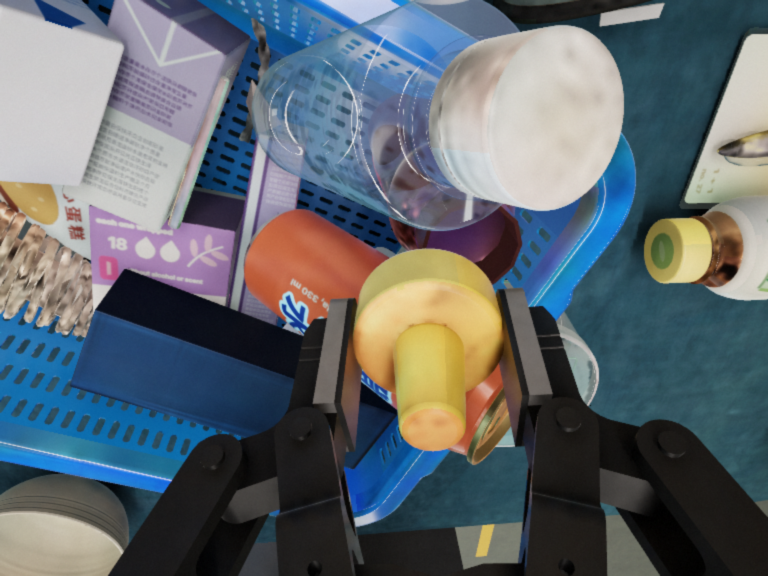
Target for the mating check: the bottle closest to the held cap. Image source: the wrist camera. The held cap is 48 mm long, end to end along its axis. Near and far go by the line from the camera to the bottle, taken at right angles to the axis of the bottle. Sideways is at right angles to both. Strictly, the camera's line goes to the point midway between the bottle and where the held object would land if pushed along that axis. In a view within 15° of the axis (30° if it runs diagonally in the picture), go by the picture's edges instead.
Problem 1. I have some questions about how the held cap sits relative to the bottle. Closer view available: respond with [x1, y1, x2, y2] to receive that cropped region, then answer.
[220, 166, 630, 576]
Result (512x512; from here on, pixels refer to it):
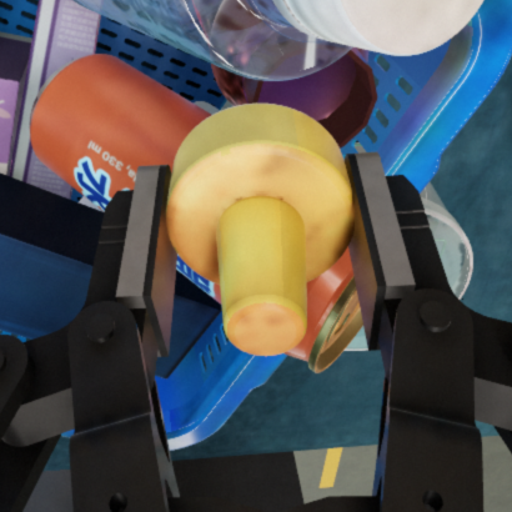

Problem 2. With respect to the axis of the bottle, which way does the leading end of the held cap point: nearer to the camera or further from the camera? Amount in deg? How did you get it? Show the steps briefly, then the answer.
Leading end at (257, 175)
30 mm back along its center line: (261, 261)
If it were straight, that would be at (280, 262)
The difference has a component of 5.8 px nearer to the camera
At about 3.72 px/mm, that's 5.8 / 3.72 = 1.6 mm
Its rear end leans asin(1.6 / 30) = 3° that way, so its leading end points further from the camera
Final answer: 3° further

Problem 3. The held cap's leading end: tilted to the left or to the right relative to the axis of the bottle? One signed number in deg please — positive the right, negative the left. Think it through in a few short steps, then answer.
Leading end at (257, 175)
30 mm back along its center line: (261, 261)
If it were straight, that would be at (280, 262)
The difference has a component of 16.7 px to the left
At about 5.02 px/mm, that's 16.7 / 5.02 = 3.3 mm
Its rear end leans asin(3.3 / 30) = 6° that way, so its leading end points to the right
Final answer: 6

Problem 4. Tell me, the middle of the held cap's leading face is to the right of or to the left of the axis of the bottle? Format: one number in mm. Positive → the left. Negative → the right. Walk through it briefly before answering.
Leading end at (257, 175), bottle at (314, 103)
Gap along the axis ≈ 27.3 mm
Pushed straight on, it lands at (242, 119)
Its miss has a component of 72.9 px to the left
Scale that way ≈ 3.65 px/mm
Offset = 72.9 / 3.65 = 20.0 mm
Final answer: 20.0
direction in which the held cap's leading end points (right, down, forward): [0.04, -0.53, 0.84]
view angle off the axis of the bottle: 32°
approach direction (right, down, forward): [-0.08, -0.54, 0.84]
